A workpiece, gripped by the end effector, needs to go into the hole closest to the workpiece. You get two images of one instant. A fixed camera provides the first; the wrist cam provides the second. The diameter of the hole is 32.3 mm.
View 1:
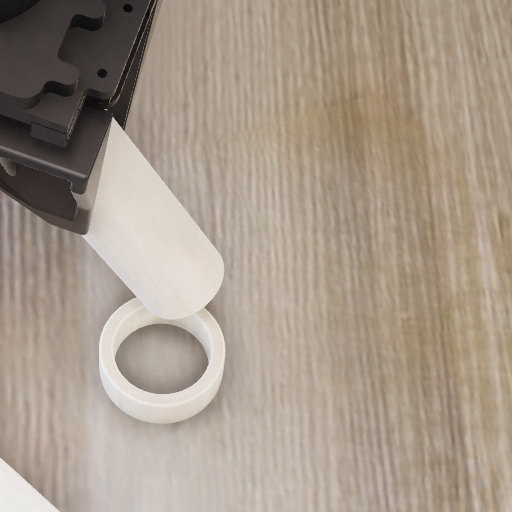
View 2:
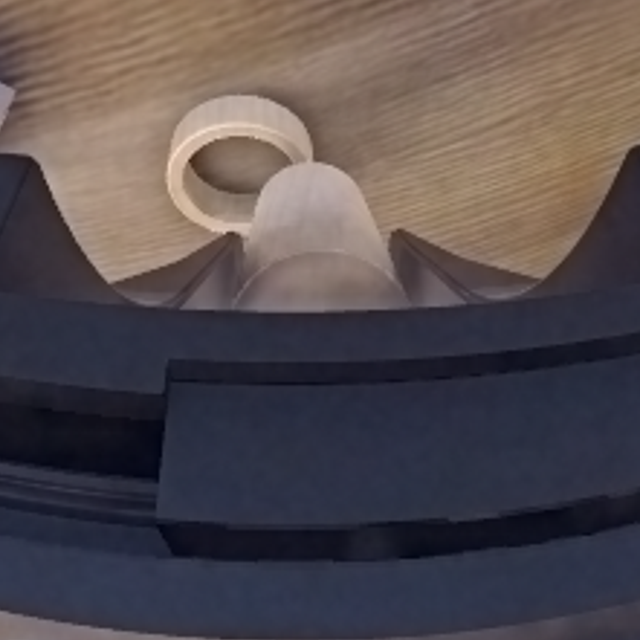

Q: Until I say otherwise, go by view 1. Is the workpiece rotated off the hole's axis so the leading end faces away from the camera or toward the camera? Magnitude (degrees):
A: Toward, 5°

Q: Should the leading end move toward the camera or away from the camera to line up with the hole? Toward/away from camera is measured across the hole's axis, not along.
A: Toward

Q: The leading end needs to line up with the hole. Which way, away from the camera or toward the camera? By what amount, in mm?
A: Toward, 18 mm

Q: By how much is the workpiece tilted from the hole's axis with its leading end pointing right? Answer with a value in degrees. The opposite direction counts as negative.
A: +28

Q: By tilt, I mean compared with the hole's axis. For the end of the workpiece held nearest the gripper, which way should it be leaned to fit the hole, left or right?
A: right

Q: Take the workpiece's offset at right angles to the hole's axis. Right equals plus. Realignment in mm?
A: -5 mm
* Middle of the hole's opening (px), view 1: (162, 347)
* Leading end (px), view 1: (183, 280)
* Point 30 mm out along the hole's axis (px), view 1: (164, 306)
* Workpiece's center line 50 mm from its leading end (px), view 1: (112, 195)
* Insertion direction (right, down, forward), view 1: [-0.08, 0.49, 0.87]
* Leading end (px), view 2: (311, 215)
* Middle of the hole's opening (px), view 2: (240, 183)
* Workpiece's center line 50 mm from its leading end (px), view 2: (315, 266)
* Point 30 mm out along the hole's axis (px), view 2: (238, 255)
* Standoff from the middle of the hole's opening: 14 mm
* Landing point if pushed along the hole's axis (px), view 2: (308, 184)
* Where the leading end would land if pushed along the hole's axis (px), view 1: (181, 299)
